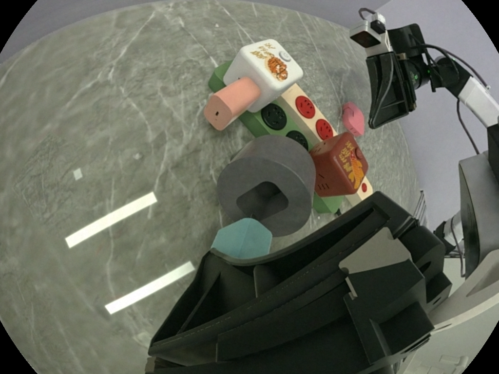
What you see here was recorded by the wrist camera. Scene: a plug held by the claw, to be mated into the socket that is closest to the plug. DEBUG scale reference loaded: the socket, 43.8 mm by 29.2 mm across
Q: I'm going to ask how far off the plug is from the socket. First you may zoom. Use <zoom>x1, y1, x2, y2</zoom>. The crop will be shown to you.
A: <zoom>200, 150, 320, 270</zoom>
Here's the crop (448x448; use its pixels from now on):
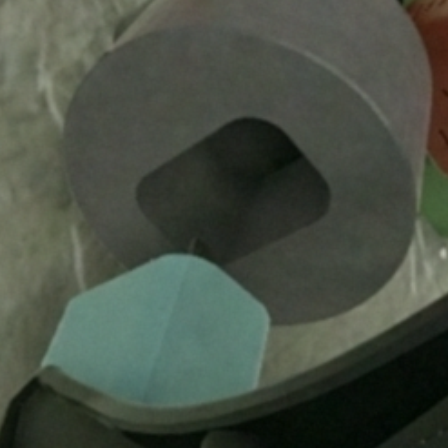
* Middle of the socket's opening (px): (228, 198)
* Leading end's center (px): (184, 254)
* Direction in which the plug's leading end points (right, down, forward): [0.24, -0.64, 0.73]
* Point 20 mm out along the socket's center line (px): (199, 259)
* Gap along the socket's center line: 12.8 mm
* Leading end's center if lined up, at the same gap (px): (210, 236)
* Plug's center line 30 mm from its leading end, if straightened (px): (129, 359)
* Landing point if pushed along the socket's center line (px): (203, 216)
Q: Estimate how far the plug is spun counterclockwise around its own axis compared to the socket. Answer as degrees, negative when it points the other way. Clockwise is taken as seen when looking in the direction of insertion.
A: -1
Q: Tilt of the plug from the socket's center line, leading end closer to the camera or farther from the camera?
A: Closer
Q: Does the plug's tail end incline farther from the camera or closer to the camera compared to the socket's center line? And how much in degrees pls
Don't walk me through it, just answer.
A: Farther, 5°
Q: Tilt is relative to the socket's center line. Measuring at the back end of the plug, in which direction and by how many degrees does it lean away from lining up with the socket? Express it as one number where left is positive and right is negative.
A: -7°
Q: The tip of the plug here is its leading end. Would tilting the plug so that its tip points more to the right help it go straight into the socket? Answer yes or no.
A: yes
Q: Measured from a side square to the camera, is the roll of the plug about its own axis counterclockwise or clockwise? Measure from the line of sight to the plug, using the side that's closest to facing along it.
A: Clockwise
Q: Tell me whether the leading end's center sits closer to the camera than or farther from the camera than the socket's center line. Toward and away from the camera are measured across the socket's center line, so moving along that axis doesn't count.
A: Farther
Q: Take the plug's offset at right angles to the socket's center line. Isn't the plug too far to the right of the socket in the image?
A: No
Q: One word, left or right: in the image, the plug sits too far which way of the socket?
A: left
